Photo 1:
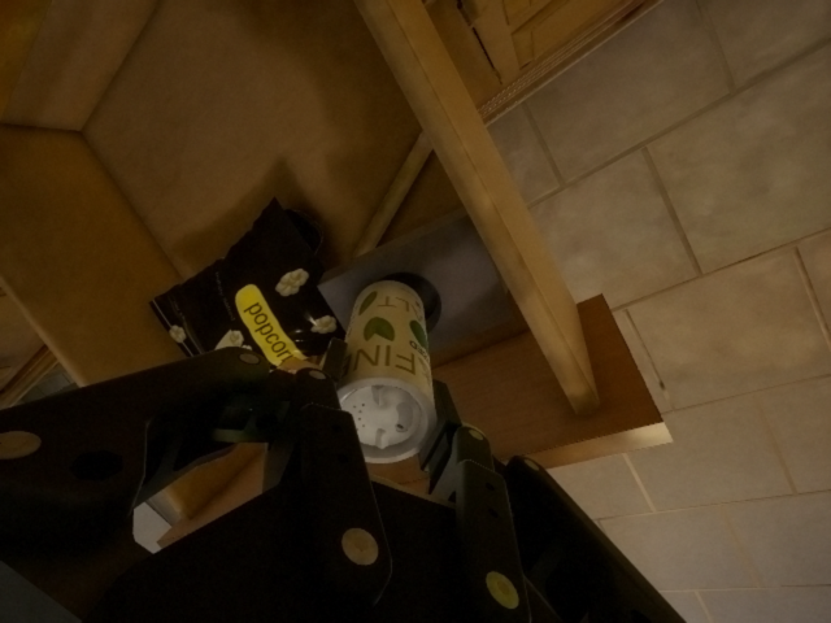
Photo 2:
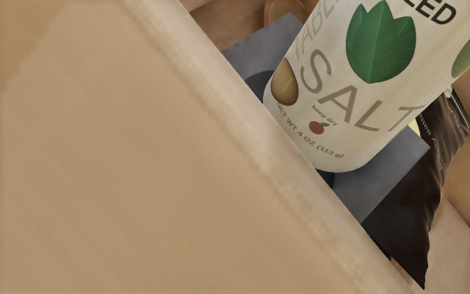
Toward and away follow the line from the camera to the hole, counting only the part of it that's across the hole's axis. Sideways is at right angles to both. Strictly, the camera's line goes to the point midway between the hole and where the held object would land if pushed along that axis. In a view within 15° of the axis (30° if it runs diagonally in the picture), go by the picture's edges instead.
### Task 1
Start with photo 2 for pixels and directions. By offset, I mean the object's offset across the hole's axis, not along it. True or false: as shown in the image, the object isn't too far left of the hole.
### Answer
True
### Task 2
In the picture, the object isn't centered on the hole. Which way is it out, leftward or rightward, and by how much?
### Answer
Rightward, 3.7 mm
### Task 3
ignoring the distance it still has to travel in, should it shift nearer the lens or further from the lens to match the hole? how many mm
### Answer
nearer the lens, 7.4 mm
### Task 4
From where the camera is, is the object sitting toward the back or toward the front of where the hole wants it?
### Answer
back
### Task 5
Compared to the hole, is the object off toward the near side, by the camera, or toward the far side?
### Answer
Toward the far side, 7.4 mm.
